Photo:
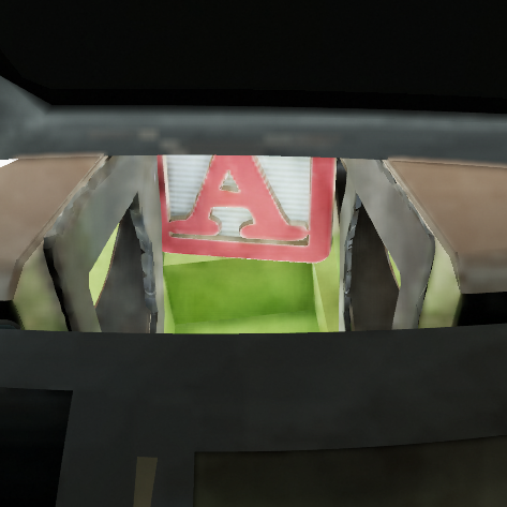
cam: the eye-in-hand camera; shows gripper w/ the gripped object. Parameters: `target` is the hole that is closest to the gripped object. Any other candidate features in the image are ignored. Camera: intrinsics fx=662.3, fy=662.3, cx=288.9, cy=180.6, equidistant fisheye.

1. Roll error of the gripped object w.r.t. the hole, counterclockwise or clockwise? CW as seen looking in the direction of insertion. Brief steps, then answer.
Across its leading end, its midline runs from [175, 206] to [331, 215]
Matched to the hole, that would run from [173, 213] to [330, 208]
So it's rolled about 10° clockwise
So: Clockwise
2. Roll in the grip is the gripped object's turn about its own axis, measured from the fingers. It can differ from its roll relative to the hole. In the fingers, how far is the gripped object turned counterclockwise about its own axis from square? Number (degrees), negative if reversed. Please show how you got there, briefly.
Across its leading end, its midline runs from [175, 206] to [331, 215]
Square in the fingers, that would run from [173, 212] to [330, 209]
So it's rolled about 8° clockwise
So: -8
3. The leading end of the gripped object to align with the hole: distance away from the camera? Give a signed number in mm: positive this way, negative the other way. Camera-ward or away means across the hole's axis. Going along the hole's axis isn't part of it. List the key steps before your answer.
Leading end at [252, 211], hole at [237, 307]
Gap along the axis ≈ 23.9 mm
Pushed straight in, it lands at [264, 310]
Its miss has a component of 7.1 px closer to the camera
Scale that way ≈ 3.13 px/mm
Offset = 7.1 / 3.13 = 2.3 mm
So: 2.3
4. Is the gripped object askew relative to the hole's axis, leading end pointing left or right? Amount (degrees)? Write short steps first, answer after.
Leading end at [252, 211]
10 mm back along its center line: [251, 162]
If it were straight, that would be at [246, 162]
The difference has a component of 5.2 px right
At about 5.71 px/mm, that's 5.2 / 5.71 = 0.9 mm
Its tail end leans asin(0.9 / 10) = 5° that way, so its leading end points left
So: Left, 5°
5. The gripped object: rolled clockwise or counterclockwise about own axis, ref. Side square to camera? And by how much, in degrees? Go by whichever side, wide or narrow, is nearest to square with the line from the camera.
Clockwise, 8°
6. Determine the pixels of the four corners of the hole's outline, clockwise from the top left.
[161, 265], [311, 249], [333, 356], [149, 375]
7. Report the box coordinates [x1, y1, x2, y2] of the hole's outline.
[149, 249, 333, 375]
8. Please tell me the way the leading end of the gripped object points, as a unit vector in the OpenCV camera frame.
[-0.01, 0.87, 0.49]
